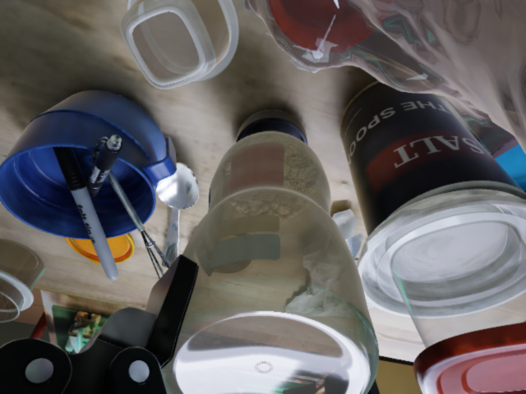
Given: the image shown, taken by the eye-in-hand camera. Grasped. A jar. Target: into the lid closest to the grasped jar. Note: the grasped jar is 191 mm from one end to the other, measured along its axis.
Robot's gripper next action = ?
Tilt the jar's rear end 11 degrees farther from the camera, pivoting on its leading end. Move the jar 2.7 mm closer to the camera. Then push it straight in.
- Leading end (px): [271, 162]
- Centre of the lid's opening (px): [271, 151]
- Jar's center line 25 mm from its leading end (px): [270, 174]
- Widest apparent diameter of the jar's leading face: 66 px
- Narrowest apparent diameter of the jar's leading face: 61 px
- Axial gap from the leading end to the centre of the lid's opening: 12.8 mm
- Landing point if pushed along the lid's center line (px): [271, 154]
